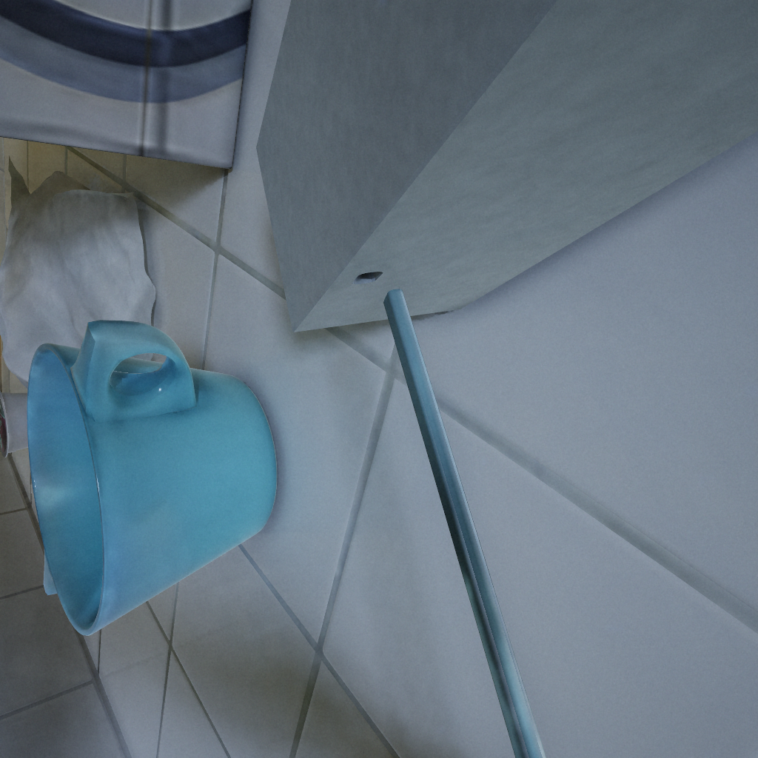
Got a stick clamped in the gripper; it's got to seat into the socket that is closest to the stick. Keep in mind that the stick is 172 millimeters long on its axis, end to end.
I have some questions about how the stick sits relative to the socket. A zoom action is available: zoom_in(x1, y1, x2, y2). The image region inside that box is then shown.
zoom_in(230, 220, 530, 520)
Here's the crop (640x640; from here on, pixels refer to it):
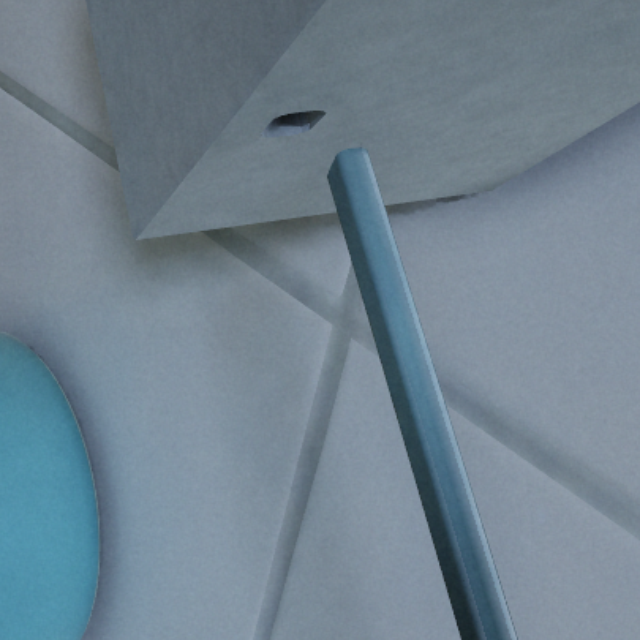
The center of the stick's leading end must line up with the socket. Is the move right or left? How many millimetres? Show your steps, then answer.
Leading end at (347, 164), socket at (292, 124)
Gap along the axis ≈ 4.8 mm
Pushed straight in, it lands at (334, 103)
Its miss has a component of 45.5 px right
Scale that way ≈ 12.99 px/mm
Offset = 45.5 / 12.99 = 3.5 mm
Answer: 3.5 mm left
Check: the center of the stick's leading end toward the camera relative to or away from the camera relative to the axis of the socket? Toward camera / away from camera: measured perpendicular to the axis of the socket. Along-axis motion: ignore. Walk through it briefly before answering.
Leading end at (347, 164), socket at (292, 124)
Gap along the axis ≈ 4.8 mm
Pushed straight in, it lands at (334, 103)
Its miss has a component of 11.1 px toward the camera
Scale that way ≈ 3.47 px/mm
Offset = 11.1 / 3.47 = 3.2 mm
Answer: Toward
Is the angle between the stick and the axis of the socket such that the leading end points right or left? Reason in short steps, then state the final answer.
Leading end at (347, 164)
30 mm back along its center line: (460, 544)
If it were straight, that would be at (432, 558)
The difference has a component of 27.1 px right
At about 14.36 px/mm, that's 27.1 / 14.36 = 1.9 mm
Its tail end leans asin(1.9 / 30) = 4° that way, so its leading end points left
Answer: Left
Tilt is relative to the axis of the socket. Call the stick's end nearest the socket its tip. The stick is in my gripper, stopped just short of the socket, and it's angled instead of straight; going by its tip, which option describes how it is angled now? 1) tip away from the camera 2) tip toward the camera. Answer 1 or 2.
1
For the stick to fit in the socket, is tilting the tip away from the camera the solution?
No
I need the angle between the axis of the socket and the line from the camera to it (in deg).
75
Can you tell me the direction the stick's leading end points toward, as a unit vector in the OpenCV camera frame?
[-0.24, -0.89, 0.38]
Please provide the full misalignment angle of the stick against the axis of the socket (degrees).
17
